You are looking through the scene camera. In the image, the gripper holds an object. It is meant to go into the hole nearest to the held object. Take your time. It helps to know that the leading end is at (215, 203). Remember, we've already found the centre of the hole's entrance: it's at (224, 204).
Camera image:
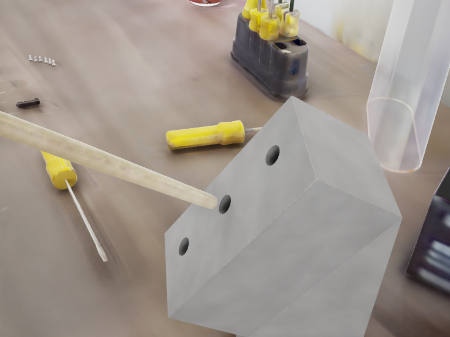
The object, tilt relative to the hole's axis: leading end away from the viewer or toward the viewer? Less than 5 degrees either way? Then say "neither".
neither
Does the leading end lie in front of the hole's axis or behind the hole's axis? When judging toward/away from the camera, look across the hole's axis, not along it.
in front
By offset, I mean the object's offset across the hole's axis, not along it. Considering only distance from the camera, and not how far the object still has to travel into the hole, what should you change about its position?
Move it farther from the camera
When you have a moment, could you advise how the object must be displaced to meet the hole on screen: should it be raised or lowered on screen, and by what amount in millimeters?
Raised, 1.1 mm
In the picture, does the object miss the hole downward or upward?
It misses downward in the picture.
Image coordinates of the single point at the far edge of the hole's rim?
(220, 202)
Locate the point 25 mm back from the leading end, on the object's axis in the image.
(160, 183)
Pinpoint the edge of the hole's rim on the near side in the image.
(229, 206)
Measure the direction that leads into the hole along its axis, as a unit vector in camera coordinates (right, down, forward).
[0.82, 0.34, 0.47]
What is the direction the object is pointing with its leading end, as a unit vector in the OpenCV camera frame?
[0.82, 0.34, 0.46]
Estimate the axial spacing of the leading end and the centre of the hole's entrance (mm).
6.4 mm
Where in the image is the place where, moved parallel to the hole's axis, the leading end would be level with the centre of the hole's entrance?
(228, 208)
